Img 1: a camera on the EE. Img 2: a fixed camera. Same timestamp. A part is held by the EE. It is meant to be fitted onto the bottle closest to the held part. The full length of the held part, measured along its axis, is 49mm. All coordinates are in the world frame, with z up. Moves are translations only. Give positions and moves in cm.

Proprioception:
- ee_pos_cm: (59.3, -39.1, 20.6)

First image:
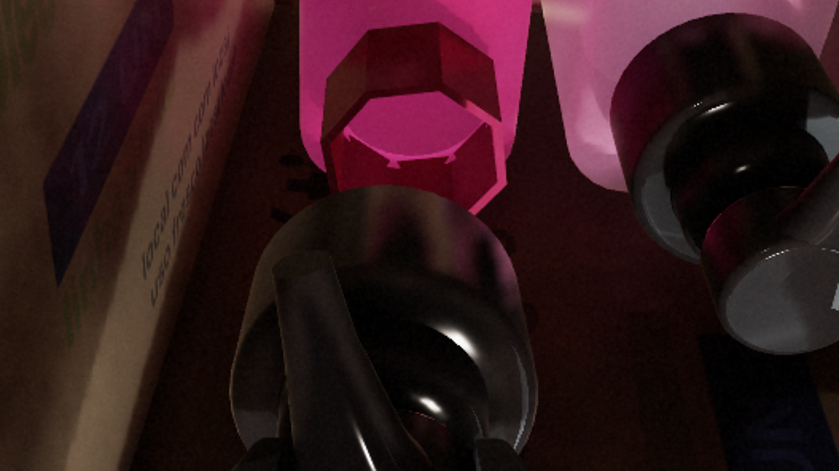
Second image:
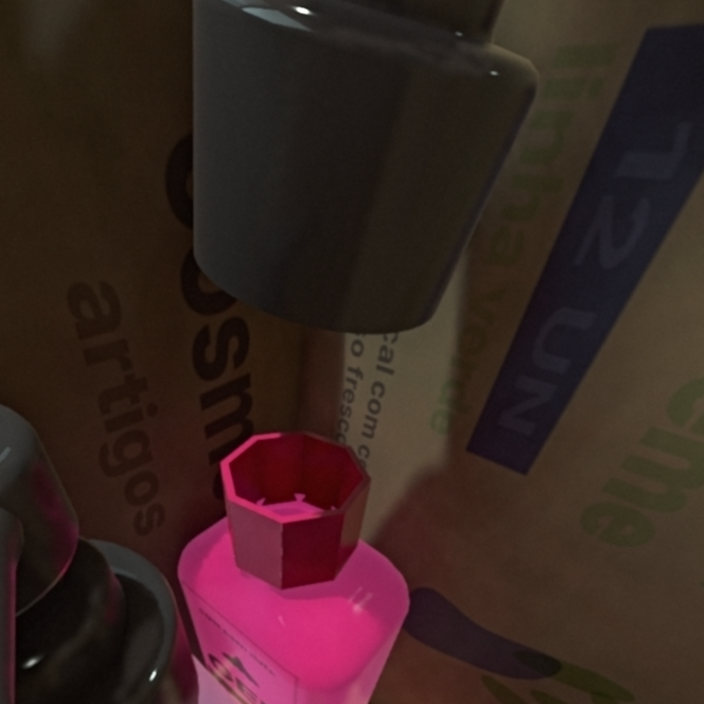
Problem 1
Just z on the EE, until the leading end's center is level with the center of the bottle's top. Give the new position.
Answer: (59.3, -39.1, 17.3)
